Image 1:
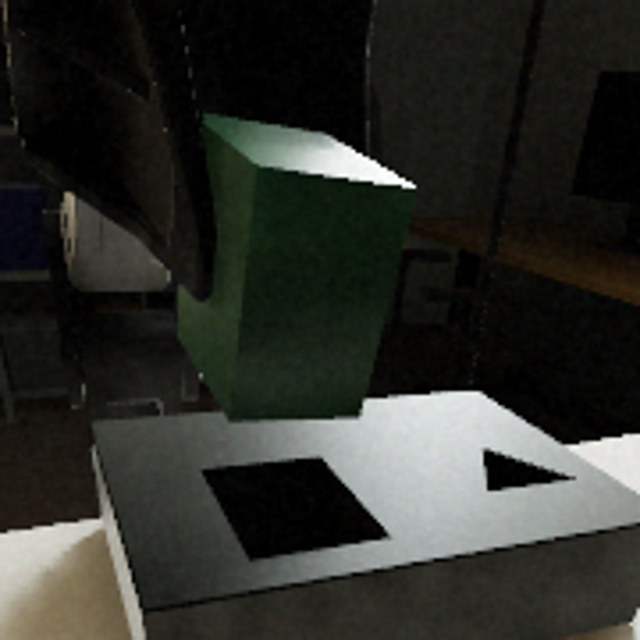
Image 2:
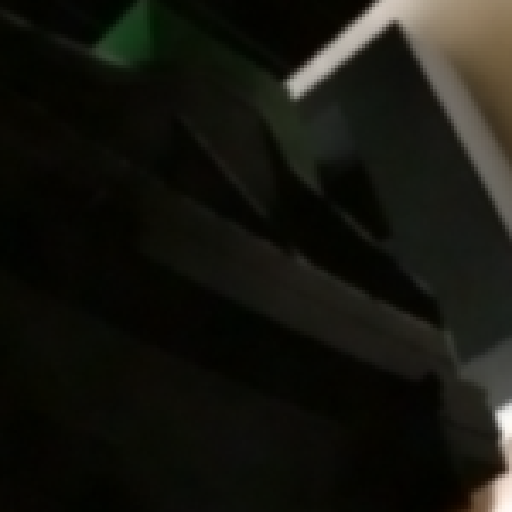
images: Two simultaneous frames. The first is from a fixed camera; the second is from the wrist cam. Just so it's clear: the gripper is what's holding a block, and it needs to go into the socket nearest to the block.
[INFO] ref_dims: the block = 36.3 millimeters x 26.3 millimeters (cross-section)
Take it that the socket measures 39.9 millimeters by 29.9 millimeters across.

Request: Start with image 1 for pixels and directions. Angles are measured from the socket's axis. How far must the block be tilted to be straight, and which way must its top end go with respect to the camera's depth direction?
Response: 6 degrees, top end away from the camera

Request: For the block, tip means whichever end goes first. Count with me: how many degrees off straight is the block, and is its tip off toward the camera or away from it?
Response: 6 degrees, away from the camera.

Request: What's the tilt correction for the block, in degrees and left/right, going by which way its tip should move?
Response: 7° right

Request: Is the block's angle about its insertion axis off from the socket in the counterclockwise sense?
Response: Yes.

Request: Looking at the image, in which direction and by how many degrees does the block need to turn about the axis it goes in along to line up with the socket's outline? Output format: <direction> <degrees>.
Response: clockwise 3

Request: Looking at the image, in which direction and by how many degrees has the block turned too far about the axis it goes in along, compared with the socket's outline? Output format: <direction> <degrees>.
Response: counterclockwise 3

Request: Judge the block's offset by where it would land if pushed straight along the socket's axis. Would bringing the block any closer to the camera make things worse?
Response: No

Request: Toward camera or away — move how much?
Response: 7 mm toward the camera.

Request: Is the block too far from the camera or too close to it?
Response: Too far from the camera, by 7 mm.

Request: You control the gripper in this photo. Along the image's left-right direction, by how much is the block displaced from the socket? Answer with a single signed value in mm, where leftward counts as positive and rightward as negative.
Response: +6 mm

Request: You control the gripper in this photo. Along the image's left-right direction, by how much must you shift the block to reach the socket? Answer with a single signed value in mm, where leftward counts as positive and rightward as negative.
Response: -6 mm

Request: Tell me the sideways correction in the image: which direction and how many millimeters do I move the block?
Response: Right, 6 mm
